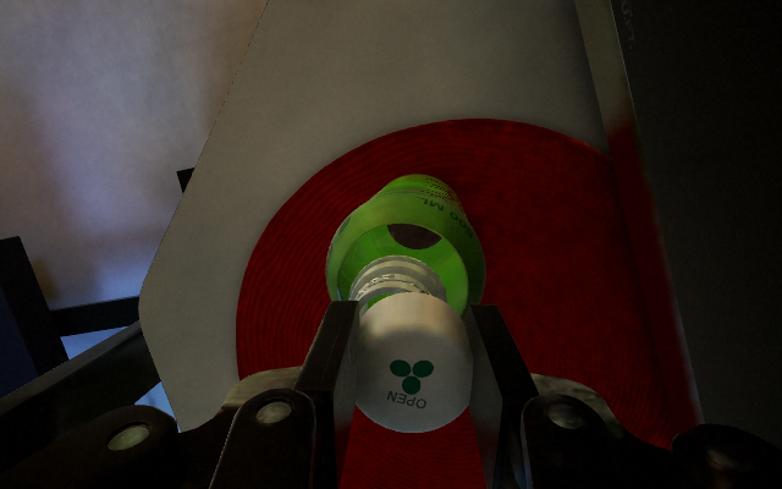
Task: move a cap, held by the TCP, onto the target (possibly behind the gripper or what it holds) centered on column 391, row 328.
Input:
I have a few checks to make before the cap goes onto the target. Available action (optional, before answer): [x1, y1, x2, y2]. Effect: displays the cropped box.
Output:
[360, 230, 590, 460]
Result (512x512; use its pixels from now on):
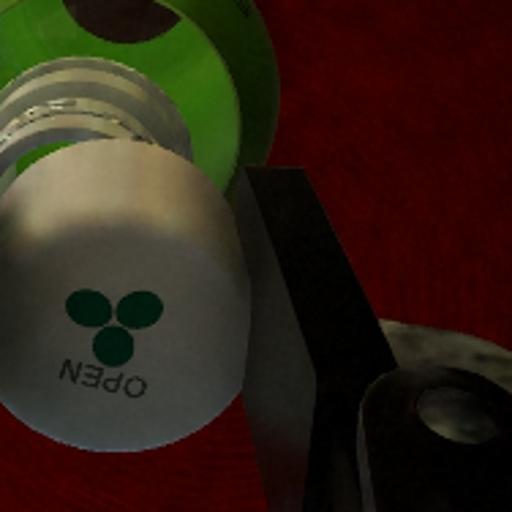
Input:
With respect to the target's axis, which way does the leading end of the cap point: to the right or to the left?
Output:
left
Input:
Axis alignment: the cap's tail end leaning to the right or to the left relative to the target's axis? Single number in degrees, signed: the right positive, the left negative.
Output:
4
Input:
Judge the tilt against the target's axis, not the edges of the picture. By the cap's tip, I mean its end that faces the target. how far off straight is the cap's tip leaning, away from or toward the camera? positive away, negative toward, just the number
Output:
-5°
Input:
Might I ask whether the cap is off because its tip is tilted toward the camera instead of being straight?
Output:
Yes
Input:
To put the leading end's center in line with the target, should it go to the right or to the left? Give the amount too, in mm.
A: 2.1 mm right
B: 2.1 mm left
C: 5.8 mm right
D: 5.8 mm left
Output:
D
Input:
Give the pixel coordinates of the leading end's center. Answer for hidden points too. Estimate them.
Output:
(112, 250)
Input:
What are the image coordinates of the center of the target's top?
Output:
(70, 219)
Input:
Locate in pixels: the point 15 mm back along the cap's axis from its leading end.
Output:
(114, 325)
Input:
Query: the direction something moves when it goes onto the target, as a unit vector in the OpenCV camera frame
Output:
[0.09, -0.21, 0.97]
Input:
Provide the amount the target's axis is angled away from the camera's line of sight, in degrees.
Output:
24°
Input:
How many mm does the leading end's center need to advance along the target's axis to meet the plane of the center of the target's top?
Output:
7.5 mm
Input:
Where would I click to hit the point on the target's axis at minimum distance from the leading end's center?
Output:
(64, 245)
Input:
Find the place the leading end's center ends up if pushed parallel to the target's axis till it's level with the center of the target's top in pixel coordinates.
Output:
(115, 224)
